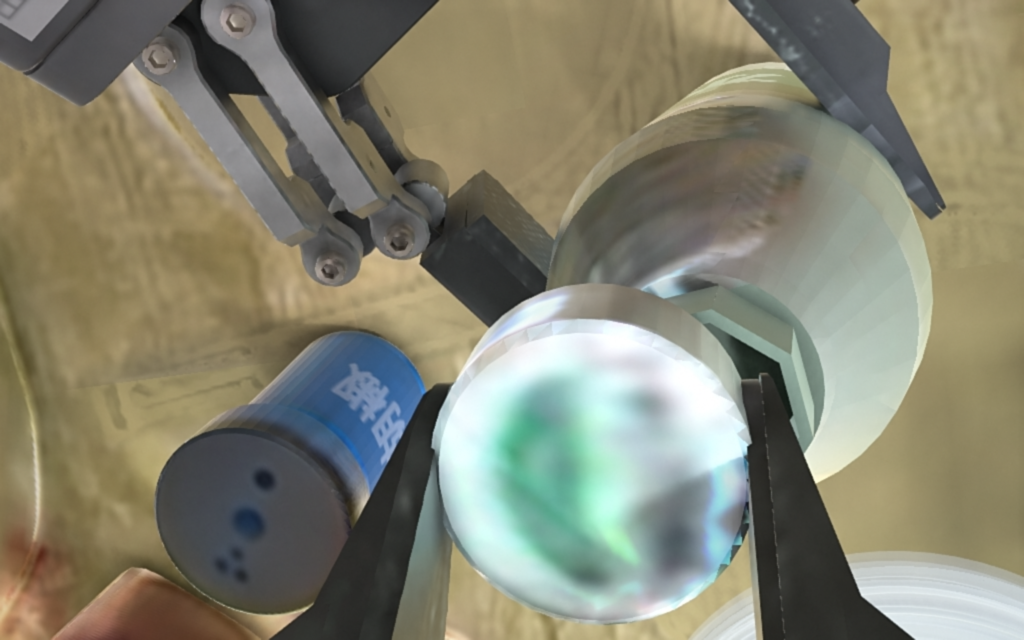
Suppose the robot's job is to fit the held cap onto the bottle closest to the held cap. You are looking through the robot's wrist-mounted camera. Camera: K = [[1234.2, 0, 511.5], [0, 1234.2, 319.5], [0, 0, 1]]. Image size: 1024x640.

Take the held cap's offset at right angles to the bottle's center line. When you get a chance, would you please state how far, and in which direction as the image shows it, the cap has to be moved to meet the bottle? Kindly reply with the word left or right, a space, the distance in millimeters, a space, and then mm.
right 9 mm

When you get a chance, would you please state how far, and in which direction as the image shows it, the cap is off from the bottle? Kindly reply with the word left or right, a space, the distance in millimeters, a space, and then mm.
left 9 mm

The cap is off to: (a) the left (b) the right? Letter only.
a

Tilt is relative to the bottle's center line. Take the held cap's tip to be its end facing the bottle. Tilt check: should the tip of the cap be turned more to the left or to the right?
right

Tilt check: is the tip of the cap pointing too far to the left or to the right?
left

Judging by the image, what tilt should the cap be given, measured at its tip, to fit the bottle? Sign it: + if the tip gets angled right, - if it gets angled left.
6°
